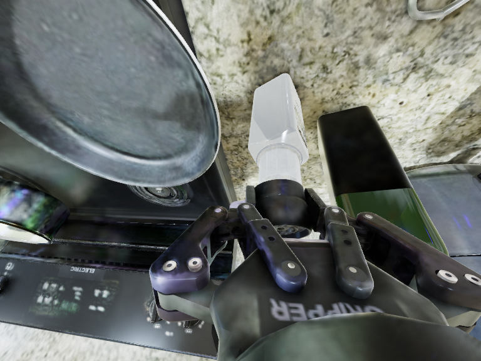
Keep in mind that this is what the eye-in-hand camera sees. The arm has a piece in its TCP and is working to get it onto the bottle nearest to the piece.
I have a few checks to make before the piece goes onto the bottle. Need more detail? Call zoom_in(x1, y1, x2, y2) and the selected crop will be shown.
zoom_in(240, 160, 350, 270)
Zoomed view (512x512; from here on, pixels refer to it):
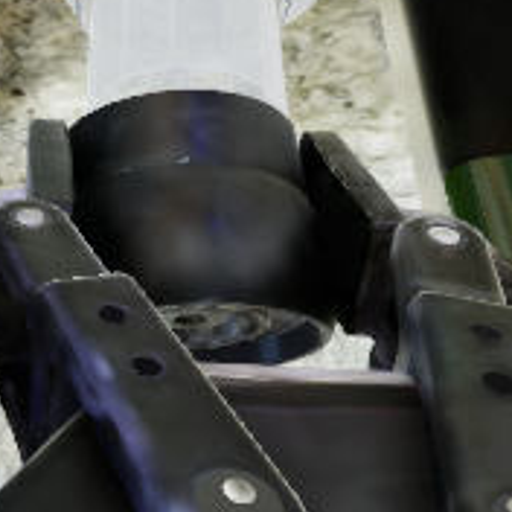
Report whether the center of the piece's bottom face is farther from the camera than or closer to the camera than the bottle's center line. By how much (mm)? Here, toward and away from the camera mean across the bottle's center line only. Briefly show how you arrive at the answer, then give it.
Leading end at (174, 149), bottle at (182, 125)
Gap along the axis ≈ 7.0 mm
Pushed straight on, it lands at (173, 121)
Its miss has a component of 4.2 px closer to the camera
Scale that way ≈ 2.79 px/mm
Offset = 4.2 / 2.79 = 1.5 mm
So: 1.5 mm closer
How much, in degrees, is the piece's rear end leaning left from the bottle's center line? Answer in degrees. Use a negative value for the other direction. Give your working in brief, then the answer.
Leading end at (174, 149)
30 mm back along its center line: (187, 294)
If it were straight, that would be at (176, 288)
The difference has a component of 11.5 px right
At about 5.61 px/mm, that's 11.5 / 5.61 = 2.0 mm
Its rear end leans asin(2.0 / 30) = 4° that way, so its leading end points left
So: -4
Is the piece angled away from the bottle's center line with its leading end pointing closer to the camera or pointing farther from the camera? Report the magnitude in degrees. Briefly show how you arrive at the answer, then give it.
Leading end at (174, 149)
30 mm back along its center line: (187, 294)
If it were straight, that would be at (176, 288)
The difference has a component of 7.3 px farther from the camera
At about 2.33 px/mm, that's 7.3 / 2.33 = 3.1 mm
Its rear end leans asin(3.1 / 30) = 6° that way, so its leading end points closer to the camera
So: 6 deg closer
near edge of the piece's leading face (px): (173, 88)
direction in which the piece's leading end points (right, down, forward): [0.02, -0.85, 0.52]
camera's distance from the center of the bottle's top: 18.2 cm
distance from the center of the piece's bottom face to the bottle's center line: 2.4 mm
